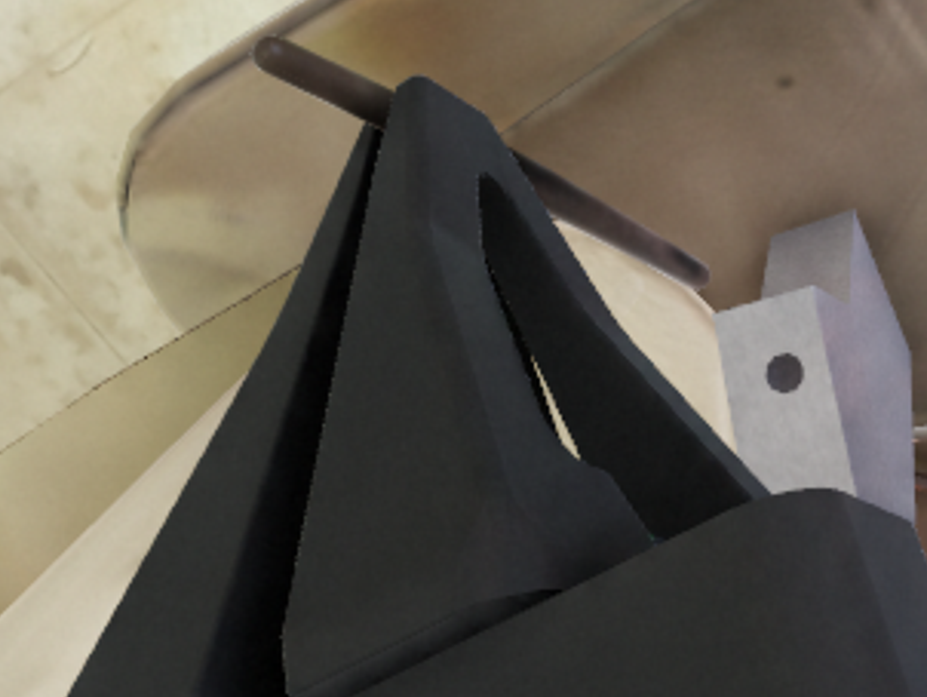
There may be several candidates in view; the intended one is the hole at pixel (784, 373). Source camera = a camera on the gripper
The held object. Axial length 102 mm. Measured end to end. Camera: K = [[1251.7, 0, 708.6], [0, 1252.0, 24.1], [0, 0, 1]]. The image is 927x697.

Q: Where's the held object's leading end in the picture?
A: [703, 278]
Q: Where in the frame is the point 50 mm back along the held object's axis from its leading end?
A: [534, 191]
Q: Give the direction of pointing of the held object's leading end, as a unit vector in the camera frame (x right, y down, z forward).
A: [0.47, 0.41, 0.78]
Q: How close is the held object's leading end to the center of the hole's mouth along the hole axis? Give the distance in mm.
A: 16.1 mm
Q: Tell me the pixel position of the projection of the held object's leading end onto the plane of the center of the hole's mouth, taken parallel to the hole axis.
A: [738, 295]
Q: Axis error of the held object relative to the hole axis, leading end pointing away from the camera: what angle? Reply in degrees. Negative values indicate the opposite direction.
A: -6
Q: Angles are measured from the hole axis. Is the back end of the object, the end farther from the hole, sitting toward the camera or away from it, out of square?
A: Away from it
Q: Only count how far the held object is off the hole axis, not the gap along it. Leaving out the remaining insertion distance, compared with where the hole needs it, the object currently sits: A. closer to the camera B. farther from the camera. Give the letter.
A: B
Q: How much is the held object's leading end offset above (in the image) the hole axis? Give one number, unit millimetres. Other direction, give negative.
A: +9.4
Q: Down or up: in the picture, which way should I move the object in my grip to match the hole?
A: down
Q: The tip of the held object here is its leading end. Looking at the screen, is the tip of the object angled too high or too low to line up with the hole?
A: Too low
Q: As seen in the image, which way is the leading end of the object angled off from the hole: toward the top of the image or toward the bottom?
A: bottom
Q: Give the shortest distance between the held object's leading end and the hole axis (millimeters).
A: 16.6 mm
